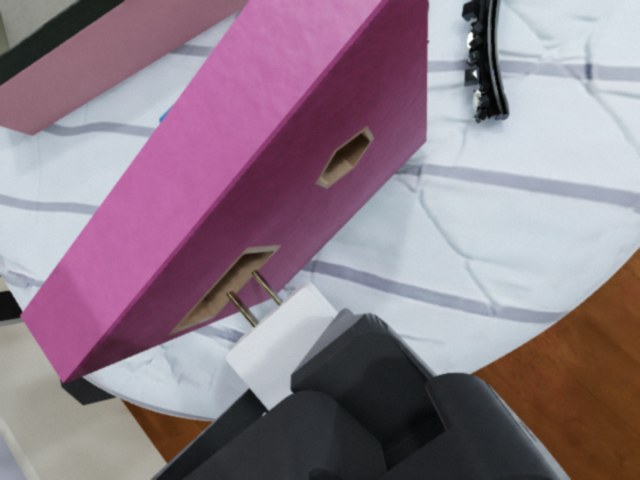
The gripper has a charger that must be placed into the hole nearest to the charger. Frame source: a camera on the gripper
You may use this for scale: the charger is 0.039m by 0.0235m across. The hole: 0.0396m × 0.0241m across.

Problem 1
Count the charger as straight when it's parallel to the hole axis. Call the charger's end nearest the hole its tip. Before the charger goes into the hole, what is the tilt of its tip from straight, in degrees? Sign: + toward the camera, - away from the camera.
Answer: +10°

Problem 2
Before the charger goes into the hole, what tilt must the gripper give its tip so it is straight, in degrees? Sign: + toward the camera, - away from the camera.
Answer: -10°

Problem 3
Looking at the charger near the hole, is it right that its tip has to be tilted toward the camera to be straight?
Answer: No

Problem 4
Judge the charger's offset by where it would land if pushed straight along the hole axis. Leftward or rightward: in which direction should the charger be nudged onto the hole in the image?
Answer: Leftward

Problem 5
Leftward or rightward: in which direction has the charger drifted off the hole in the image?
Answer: Rightward
